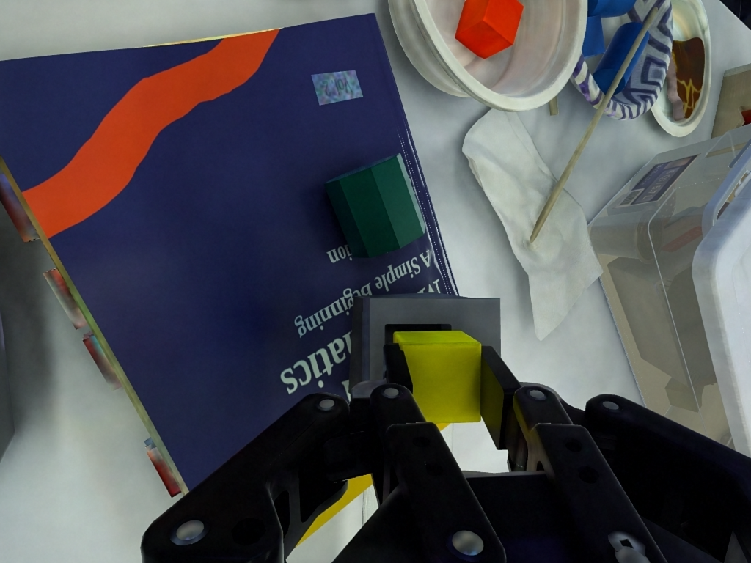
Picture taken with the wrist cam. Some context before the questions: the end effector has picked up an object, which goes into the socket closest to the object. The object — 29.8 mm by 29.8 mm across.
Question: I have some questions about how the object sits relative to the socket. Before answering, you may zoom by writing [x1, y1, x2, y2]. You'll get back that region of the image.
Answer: [330, 250, 490, 410]
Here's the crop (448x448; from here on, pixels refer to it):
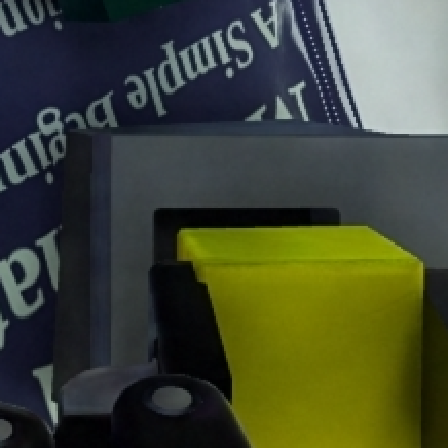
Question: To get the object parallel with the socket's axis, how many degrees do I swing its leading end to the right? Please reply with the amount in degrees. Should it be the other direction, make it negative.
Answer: -4
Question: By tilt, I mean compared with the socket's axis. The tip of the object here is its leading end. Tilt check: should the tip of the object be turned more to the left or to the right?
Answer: left
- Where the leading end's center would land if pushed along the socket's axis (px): (260, 314)
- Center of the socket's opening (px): (247, 303)
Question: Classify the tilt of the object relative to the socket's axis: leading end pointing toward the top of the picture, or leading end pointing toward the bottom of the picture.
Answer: Up
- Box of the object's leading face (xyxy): [176, 224, 369, 420]
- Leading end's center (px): (273, 322)
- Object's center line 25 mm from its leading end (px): (305, 366)
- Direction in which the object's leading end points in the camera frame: [-0.05, -0.04, 1.00]
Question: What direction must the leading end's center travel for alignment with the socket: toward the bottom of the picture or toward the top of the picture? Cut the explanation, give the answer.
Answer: Up
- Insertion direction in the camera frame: [-0.12, 0.05, 0.99]
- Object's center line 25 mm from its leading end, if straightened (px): (317, 348)
